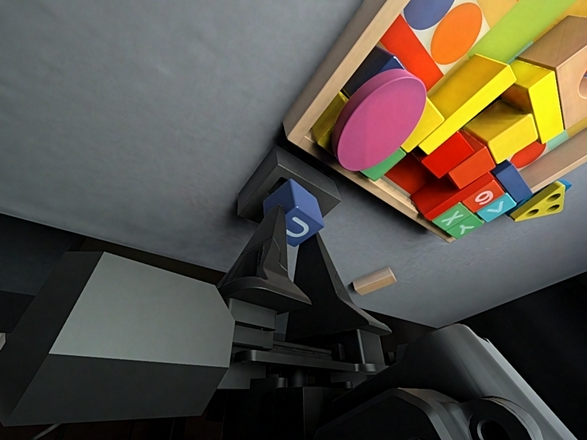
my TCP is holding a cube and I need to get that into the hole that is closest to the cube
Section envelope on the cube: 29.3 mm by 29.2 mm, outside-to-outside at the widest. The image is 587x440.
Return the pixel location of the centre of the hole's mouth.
(285, 197)
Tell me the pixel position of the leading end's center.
(289, 200)
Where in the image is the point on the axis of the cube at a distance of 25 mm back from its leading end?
(294, 224)
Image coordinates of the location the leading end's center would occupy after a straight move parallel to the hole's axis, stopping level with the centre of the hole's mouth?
(287, 188)
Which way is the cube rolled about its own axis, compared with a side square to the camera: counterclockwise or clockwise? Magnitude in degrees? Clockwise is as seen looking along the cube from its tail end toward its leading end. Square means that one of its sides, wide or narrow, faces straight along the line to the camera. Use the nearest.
counterclockwise, 35°
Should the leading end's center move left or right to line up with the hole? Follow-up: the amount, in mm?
left, 3 mm
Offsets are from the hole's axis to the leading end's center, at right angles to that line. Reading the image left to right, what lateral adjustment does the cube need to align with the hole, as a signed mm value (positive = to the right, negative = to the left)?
-3 mm
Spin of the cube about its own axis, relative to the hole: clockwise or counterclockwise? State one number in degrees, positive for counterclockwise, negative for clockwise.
-9
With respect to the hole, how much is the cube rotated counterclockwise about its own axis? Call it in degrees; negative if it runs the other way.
-9
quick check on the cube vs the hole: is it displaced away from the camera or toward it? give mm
toward the camera, 8 mm
